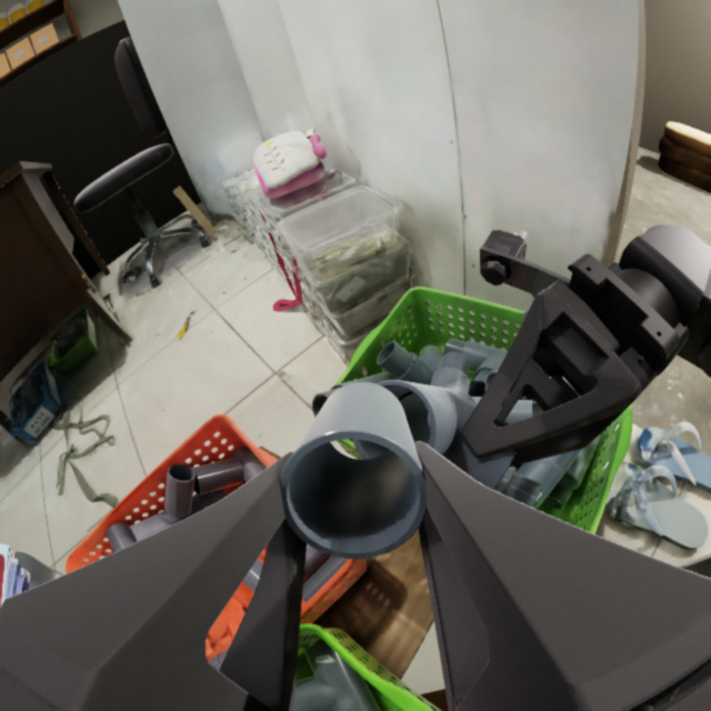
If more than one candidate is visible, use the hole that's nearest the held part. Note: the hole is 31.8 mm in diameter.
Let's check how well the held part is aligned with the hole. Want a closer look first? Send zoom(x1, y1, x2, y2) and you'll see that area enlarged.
zoom(170, 260, 530, 620)
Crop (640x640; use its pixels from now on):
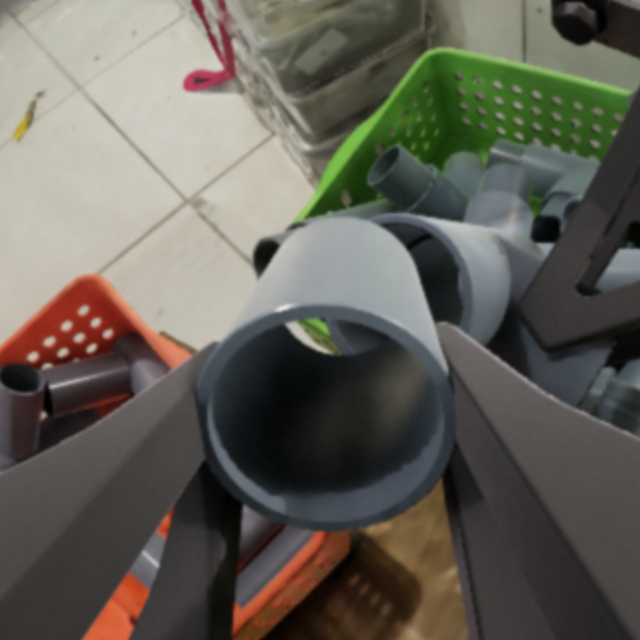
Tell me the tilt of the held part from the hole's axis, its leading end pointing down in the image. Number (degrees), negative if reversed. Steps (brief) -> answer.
Leading end at (342, 292)
50 mm back along its center line: (327, 404)
If it were straight, that would be at (159, 304)
The difference has a component of 110.4 px down in the image
At about 7.78 px/mm, that's 110.4 / 7.78 = 14.2 mm
Its back end leans asin(14.2 / 50) = 16° that way, so its leading end points up in the image
Answer: -16
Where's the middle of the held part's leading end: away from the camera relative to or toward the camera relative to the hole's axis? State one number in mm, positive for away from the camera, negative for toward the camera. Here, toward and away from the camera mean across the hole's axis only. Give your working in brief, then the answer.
Leading end at (342, 292), hole at (393, 298)
Gap along the axis ≈ 18.1 mm
Pushed straight in, it lands at (381, 288)
Its miss has a component of 10.6 px away from the camera
Scale that way ≈ 4.07 px/mm
Offset = 10.6 / 4.07 = 2.6 mm
Answer: 2.6
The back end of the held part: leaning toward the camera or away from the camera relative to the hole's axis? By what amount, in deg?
Toward, 25°
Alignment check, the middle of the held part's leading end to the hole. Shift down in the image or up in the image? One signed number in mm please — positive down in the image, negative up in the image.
2.3
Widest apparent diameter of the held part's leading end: 154 px
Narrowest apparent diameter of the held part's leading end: 146 px
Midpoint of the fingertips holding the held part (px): (333, 368)
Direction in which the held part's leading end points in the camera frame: [0.06, -0.09, 0.99]
